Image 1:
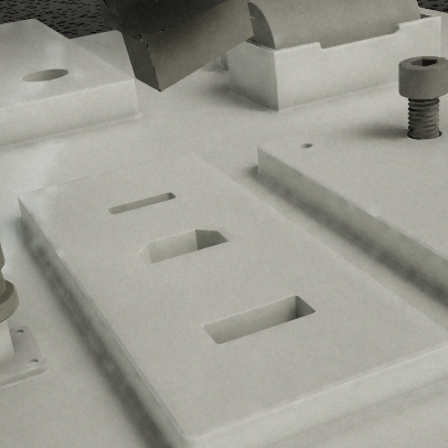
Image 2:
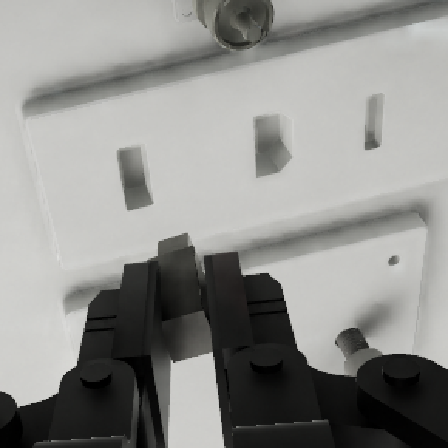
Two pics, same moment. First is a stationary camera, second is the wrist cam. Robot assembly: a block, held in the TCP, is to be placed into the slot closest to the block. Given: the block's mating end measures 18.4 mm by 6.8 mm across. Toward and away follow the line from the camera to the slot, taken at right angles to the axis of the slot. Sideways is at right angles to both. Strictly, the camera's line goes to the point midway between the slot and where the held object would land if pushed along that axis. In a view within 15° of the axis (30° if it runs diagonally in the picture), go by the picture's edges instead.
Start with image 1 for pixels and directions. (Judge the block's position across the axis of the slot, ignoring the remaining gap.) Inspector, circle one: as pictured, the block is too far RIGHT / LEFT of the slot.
Left
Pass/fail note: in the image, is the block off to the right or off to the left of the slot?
Off to the left
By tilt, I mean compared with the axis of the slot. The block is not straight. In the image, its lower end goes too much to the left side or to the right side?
right
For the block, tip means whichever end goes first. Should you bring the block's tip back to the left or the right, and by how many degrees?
The left, 6°
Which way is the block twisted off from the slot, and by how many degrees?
Counterclockwise, 12°
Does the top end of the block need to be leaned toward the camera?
No
